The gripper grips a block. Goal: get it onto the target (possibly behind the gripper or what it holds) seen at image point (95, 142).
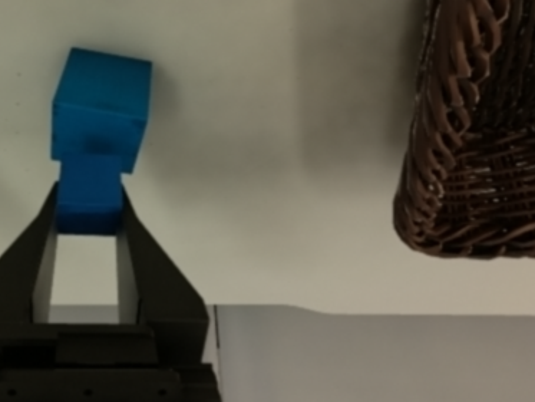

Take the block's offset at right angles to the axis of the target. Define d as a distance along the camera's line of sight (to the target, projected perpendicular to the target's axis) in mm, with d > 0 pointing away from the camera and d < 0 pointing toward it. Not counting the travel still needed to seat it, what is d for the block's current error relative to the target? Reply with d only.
2.0

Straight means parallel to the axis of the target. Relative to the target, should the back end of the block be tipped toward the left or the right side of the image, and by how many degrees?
Toward the left side, 8 degrees
